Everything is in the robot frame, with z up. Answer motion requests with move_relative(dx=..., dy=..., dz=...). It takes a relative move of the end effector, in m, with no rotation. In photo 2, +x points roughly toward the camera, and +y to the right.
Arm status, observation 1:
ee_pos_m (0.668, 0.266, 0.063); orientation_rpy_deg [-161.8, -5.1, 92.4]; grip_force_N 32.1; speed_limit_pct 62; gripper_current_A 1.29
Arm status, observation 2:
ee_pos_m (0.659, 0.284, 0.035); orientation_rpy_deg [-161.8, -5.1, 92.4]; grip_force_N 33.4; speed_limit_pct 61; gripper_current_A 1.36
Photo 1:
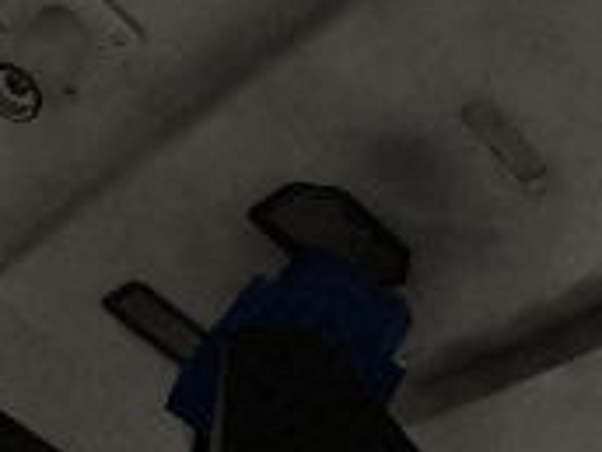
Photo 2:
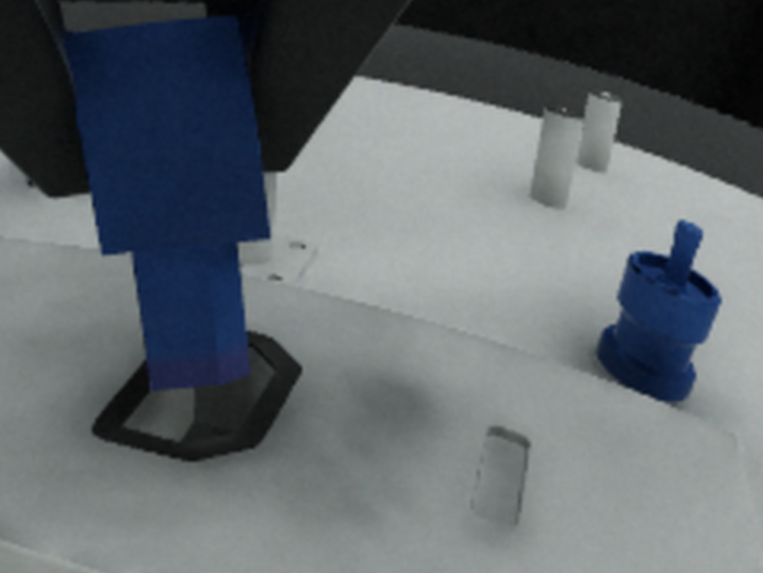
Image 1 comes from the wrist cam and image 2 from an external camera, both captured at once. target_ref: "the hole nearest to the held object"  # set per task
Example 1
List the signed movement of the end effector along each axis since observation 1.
(-0.009, 0.018, -0.028)
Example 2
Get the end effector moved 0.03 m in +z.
move_relative(dx=0.000, dy=0.000, dz=0.030)
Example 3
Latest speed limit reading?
61%
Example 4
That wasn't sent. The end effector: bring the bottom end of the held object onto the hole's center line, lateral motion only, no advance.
move_relative(dx=-0.004, dy=0.002, dz=0.000)
